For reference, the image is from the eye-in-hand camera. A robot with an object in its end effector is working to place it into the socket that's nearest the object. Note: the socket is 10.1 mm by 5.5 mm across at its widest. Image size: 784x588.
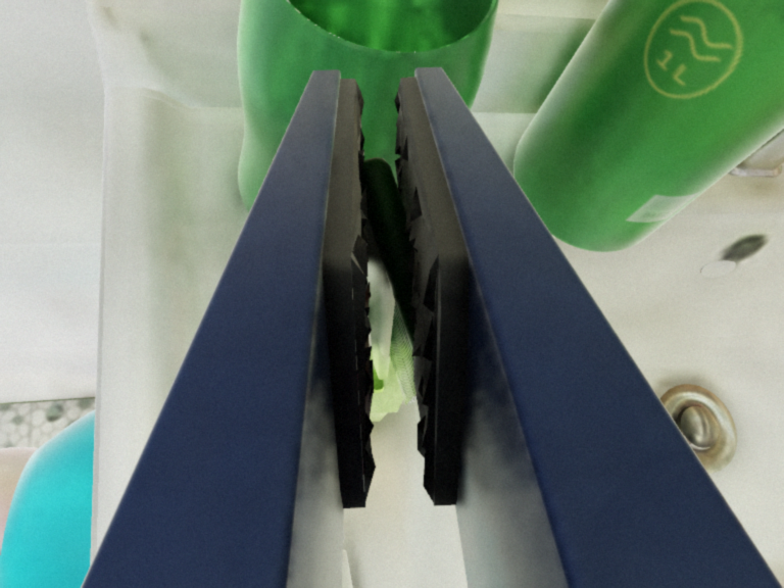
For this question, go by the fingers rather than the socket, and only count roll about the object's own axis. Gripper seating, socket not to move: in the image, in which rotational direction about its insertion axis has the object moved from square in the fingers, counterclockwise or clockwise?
Counterclockwise

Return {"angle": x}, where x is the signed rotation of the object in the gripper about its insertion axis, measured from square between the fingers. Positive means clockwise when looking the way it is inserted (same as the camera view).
{"angle": -16}

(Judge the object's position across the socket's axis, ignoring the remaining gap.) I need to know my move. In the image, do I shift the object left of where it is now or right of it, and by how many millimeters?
Left of it, 1.7 mm

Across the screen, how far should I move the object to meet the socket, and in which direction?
1.7 mm to the left

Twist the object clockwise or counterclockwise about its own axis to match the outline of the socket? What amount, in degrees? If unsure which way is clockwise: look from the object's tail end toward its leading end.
Clockwise, 15°

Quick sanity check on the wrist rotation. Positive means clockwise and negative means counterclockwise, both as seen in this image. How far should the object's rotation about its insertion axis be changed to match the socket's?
15°

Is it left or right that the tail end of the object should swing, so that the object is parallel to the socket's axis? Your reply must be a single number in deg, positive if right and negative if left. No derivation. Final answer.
0

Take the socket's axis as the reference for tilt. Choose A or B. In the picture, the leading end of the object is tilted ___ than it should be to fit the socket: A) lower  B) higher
A

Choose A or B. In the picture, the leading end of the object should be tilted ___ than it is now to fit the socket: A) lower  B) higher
B

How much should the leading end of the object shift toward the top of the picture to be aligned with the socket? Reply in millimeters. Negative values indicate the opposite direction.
-5.0

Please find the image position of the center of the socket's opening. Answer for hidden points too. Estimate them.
[376, 381]

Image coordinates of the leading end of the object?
[380, 369]

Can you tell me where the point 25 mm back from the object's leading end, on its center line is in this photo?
[380, 363]

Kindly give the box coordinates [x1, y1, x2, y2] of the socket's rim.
[370, 369, 383, 393]

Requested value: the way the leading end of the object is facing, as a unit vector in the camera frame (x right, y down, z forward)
[-0.02, 0.21, 0.98]

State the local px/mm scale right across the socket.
2.4

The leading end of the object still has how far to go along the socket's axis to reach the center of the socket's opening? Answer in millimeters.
Can't tell exactly when looking along the axis: roughly 0 to 20 mm. A side view would help.

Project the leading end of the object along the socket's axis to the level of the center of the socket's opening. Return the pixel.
[380, 369]

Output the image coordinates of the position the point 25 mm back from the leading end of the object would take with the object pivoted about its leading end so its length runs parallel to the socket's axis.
[380, 373]

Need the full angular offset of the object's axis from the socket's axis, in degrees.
9°
